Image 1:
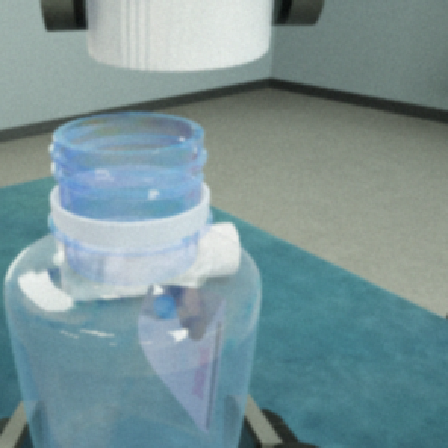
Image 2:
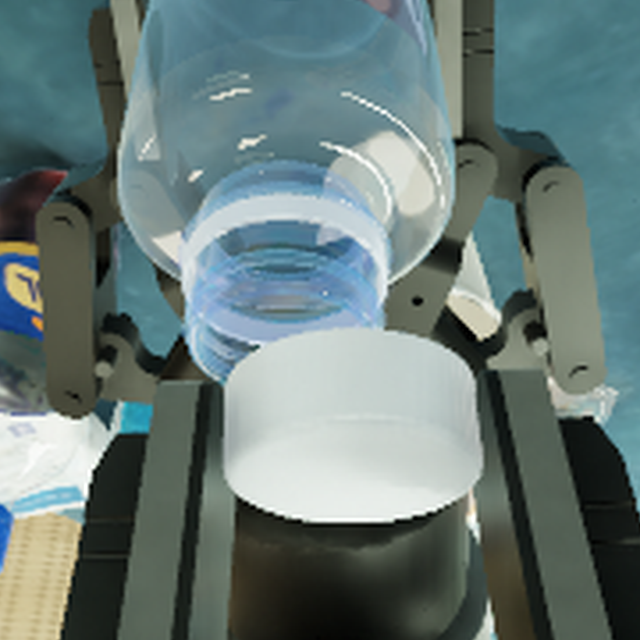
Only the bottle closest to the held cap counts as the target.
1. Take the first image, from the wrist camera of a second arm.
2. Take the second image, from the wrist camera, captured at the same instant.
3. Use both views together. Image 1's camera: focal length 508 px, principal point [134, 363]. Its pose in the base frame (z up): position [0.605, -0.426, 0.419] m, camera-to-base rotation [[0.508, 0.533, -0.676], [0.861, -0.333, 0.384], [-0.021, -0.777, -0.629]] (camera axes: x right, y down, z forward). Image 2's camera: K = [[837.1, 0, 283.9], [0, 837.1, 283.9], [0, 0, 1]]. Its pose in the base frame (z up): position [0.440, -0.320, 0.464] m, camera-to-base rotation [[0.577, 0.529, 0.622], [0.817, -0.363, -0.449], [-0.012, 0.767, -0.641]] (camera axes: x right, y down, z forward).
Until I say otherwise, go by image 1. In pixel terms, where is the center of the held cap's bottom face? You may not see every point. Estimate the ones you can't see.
[177, 47]

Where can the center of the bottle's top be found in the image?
[128, 130]

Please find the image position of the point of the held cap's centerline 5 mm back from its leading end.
[178, 13]

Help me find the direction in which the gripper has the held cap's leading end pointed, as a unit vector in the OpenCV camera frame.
[0.03, 0.72, 0.69]

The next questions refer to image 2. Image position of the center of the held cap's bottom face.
[348, 392]

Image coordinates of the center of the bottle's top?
[284, 348]

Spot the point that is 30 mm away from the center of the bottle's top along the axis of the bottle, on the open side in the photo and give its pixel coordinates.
[281, 551]

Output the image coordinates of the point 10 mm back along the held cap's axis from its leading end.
[351, 466]

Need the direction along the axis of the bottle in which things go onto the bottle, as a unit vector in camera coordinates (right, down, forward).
[0.01, -0.77, 0.64]

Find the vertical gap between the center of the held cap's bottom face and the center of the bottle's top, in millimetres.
11.9 mm

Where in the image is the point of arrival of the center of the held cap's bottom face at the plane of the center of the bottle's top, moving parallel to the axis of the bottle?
[345, 318]

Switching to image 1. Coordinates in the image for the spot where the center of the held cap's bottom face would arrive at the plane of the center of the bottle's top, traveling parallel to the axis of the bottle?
[175, 120]

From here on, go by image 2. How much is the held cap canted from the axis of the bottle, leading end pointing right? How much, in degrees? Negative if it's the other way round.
0

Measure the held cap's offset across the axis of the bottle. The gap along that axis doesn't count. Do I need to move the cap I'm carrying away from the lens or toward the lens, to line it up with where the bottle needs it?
I need to move it away from the lens.

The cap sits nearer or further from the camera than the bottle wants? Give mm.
Nearer, 6.8 mm.

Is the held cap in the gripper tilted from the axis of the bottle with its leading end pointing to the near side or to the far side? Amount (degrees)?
near side, 5°

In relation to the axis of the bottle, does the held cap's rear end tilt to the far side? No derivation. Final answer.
yes

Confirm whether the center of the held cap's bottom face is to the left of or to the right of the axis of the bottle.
right

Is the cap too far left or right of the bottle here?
right

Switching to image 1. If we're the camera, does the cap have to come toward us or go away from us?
toward us
